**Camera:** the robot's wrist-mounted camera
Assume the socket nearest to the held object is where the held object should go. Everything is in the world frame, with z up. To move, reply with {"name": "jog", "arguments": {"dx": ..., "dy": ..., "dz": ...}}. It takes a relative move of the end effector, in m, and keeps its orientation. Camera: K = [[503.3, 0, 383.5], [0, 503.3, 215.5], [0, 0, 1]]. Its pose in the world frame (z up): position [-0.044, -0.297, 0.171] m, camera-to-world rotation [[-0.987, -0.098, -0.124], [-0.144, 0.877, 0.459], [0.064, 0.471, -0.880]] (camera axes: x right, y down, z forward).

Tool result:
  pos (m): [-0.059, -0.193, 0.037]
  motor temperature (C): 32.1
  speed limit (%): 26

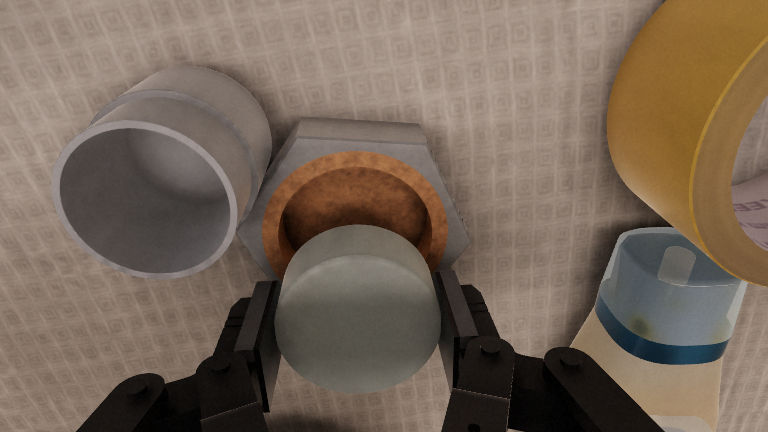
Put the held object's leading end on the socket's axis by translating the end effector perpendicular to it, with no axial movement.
{"name": "jog", "arguments": {"dx": 0.003, "dy": -0.016, "dz": 0.000}}
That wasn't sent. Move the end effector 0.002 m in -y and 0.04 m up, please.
{"name": "jog", "arguments": {"dx": 0.000, "dy": -0.002, "dz": 0.040}}
